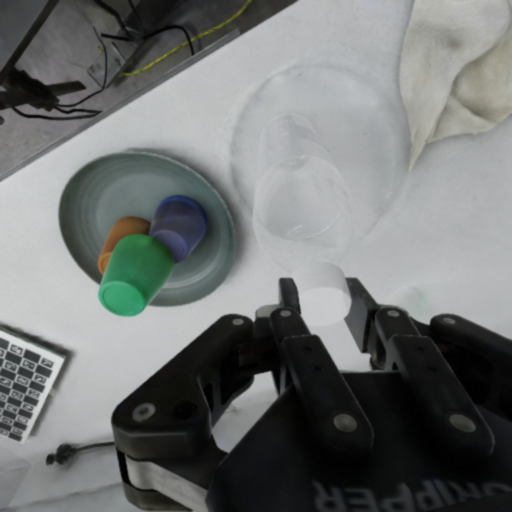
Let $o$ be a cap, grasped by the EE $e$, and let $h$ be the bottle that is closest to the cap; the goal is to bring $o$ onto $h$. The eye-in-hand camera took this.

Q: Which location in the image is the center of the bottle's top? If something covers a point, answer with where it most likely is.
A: (312,260)

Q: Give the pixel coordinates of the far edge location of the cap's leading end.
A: (320,300)

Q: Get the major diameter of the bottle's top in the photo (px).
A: 59

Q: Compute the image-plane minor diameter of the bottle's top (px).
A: 47

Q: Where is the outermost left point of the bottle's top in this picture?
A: (283,265)

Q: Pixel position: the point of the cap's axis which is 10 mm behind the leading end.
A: (319,296)

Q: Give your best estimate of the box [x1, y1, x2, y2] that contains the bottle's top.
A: [283, 234, 341, 283]

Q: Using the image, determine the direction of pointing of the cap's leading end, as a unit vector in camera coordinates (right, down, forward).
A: [0.00, -0.65, 0.76]

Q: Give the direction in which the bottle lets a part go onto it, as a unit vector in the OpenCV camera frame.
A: [0.03, -0.54, 0.84]

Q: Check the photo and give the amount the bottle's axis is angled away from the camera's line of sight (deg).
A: 34

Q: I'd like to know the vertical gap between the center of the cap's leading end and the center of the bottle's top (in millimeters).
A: 18.8

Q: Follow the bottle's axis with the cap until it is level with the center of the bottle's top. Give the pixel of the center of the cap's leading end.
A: (312,262)

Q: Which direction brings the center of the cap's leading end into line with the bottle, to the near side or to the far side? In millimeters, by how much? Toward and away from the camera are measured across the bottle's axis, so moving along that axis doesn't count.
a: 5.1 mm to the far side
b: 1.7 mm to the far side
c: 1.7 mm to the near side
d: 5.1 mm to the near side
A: c

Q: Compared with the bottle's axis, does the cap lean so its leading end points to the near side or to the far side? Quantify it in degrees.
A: 8 degrees to the near side

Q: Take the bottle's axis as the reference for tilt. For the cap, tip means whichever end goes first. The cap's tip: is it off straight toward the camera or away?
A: Toward, by 8°.
